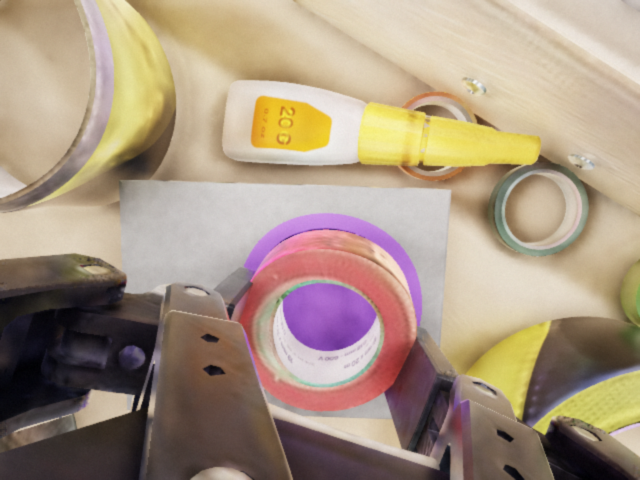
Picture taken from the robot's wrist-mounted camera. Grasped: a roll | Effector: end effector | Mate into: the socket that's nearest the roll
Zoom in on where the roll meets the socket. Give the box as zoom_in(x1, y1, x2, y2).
zoom_in(120, 80, 490, 450)
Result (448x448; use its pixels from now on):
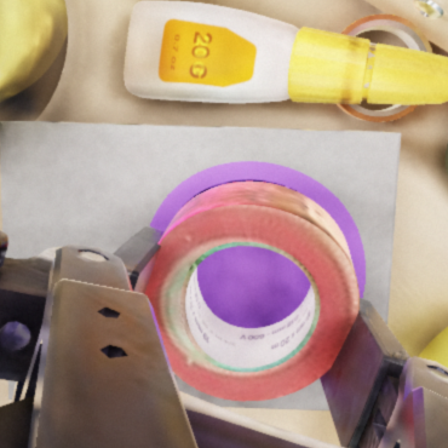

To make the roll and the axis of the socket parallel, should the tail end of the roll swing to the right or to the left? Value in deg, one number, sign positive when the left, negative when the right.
-4

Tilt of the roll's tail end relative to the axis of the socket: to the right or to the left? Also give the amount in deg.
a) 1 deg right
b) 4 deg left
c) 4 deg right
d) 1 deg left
b

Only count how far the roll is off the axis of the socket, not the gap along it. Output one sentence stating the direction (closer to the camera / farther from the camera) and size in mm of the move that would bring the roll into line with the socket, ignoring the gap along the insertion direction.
Move it 4.2 mm farther from the camera.

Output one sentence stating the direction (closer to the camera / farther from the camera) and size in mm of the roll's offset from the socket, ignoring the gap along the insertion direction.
The roll is 4.2 mm closer to the camera.

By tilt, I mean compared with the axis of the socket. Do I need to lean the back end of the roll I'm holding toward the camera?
Yes.

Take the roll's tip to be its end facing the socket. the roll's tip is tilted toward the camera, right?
yes

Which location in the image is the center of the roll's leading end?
(252, 275)

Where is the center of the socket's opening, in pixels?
(249, 278)

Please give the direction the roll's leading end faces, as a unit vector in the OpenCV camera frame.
[0.08, -0.32, 0.94]

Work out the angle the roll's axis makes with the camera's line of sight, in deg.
28 deg

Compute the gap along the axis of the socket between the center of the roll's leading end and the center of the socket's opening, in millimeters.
10.7 mm

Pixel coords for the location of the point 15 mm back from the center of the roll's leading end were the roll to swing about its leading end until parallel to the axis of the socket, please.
(252, 294)

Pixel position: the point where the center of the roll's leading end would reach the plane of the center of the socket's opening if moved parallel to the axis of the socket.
(252, 264)
